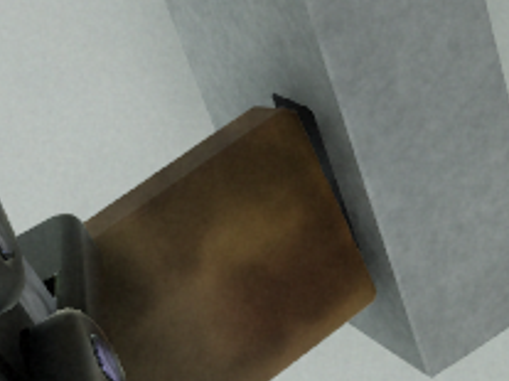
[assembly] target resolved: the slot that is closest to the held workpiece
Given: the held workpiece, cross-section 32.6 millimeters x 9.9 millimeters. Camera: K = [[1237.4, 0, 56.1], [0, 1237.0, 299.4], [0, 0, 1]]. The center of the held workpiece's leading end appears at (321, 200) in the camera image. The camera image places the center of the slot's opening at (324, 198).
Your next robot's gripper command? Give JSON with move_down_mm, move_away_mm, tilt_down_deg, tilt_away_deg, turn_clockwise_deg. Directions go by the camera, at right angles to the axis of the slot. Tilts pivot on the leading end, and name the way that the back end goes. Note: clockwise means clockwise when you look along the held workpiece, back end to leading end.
{"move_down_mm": 0.1, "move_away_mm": 4.5, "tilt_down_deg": -4, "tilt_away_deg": 6, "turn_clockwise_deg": 9}
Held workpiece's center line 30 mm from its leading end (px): (159, 317)
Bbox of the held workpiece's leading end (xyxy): [257, 100, 384, 298]
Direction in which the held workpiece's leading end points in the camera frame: [0.79, -0.56, 0.24]
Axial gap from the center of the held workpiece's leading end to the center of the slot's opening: 2.3 mm
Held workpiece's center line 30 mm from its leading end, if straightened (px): (146, 308)
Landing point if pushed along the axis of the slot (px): (334, 192)
